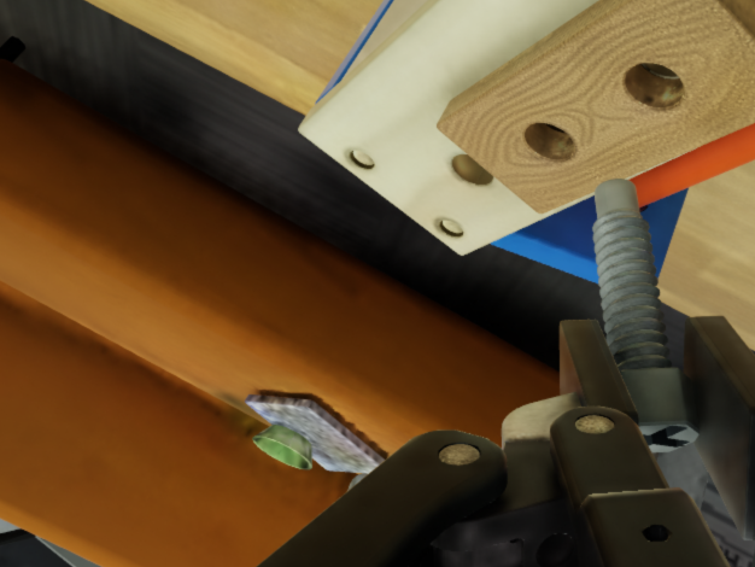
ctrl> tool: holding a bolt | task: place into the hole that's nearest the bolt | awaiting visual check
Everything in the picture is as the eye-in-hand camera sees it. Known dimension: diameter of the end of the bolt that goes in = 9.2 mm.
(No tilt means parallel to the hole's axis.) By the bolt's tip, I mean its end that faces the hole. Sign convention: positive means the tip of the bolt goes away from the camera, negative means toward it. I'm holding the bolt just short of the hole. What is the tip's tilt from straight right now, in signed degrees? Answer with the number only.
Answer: -2
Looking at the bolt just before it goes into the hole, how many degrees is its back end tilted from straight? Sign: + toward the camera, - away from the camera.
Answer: -2°
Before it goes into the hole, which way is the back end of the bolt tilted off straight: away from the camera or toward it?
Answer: The back end is tilted 2° away from the camera.
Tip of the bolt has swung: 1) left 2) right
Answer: 1
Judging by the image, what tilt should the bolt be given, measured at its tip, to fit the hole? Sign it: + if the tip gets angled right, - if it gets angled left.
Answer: 25°
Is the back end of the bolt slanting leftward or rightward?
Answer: It slants rightward.
